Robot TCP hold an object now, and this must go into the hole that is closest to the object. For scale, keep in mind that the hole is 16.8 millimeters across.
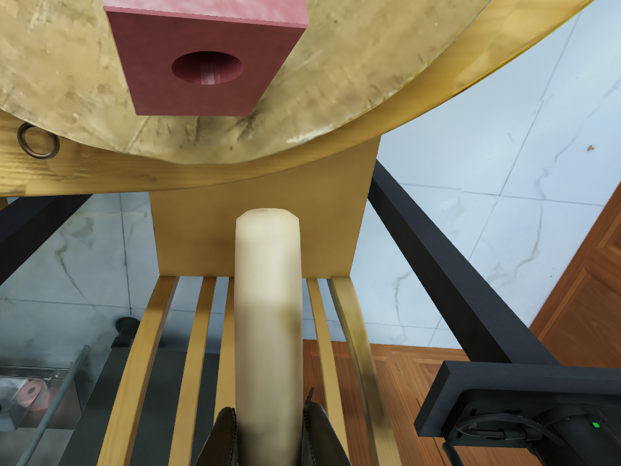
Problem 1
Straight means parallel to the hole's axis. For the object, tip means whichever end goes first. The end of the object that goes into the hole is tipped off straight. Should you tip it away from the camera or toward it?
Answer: away
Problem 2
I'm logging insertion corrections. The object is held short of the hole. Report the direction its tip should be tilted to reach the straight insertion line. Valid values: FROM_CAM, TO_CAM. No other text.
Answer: FROM_CAM
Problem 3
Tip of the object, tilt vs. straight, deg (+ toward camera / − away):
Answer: 14°
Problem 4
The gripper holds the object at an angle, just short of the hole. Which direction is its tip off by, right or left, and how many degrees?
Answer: Right, 3 degrees
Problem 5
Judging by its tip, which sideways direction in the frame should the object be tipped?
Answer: Left
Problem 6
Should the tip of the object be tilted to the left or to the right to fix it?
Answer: The tip should be tilted to the left.
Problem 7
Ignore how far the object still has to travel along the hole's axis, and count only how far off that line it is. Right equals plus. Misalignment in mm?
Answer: 10.8 mm
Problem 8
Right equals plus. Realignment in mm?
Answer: -10.8 mm
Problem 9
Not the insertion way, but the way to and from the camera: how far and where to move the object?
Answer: 5.5 mm farther from the camera
